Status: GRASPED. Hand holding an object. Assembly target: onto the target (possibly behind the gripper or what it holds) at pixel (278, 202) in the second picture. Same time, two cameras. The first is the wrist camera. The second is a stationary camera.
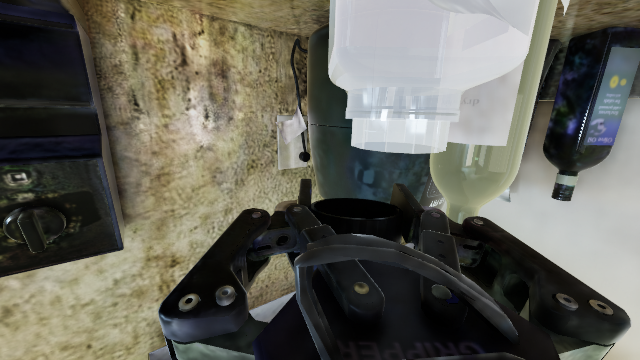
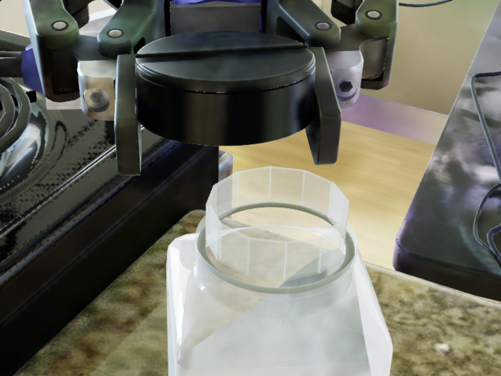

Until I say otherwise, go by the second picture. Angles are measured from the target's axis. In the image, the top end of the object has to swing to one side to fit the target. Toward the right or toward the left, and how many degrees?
Toward the right, 1.6°

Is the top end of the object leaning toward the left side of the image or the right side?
Left side

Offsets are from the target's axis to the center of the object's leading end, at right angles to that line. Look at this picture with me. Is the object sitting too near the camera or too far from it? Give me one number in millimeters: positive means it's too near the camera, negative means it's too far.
+8.0 mm

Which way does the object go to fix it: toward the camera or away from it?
Away from the camera, 8.0 mm.

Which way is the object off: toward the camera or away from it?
Toward the camera, 8.0 mm.

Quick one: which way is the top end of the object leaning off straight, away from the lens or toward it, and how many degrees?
Away from the lens, 7.3°

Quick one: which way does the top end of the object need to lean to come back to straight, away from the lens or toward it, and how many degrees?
Toward the lens, 7.3°

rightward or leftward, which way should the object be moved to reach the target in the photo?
rightward

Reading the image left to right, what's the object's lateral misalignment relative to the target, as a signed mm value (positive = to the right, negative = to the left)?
-18.1 mm

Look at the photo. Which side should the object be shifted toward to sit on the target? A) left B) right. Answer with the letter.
B
